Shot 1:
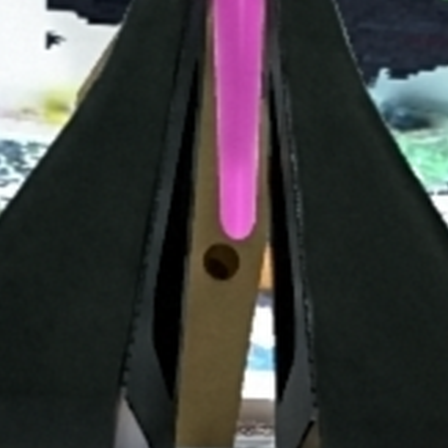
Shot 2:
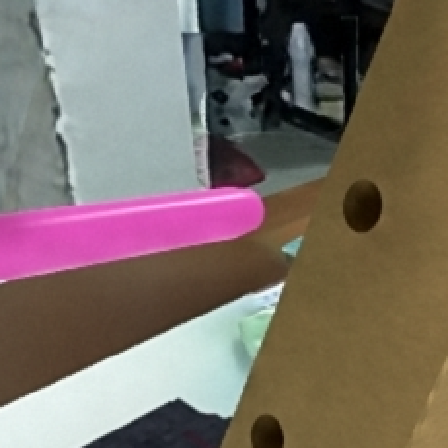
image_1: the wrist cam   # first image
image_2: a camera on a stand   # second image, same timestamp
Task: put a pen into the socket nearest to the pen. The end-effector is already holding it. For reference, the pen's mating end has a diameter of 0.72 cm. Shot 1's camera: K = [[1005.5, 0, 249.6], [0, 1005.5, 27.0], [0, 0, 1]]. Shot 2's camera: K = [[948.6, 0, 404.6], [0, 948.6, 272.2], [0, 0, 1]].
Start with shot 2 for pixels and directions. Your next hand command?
Swing the pen's rear end 10° up in the image and 8° away from the camera, pivoting on its leading end. Move the pen 2.4 mm up in the image. Then guide it straight in.
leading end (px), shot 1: (237, 225)
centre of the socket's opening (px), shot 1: (221, 261)
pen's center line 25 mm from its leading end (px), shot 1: (238, 175)
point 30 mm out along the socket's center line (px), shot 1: (244, 229)
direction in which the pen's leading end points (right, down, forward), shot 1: [-0.01, 0.55, 0.83]
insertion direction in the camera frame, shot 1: [-0.18, 0.43, 0.89]
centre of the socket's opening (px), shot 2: (362, 206)
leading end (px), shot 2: (248, 209)
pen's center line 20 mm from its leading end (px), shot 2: (142, 226)
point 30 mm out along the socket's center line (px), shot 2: (218, 189)
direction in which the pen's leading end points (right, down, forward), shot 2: [0.53, -0.16, 0.83]
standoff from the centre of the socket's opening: 24.0 mm
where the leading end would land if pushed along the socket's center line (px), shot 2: (359, 220)
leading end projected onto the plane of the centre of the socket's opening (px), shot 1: (220, 251)
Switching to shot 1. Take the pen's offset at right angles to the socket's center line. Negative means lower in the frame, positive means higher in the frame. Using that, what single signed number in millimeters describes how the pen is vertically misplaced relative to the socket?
+2.4 mm
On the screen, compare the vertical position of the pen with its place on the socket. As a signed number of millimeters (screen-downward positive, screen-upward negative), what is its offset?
-2.4 mm
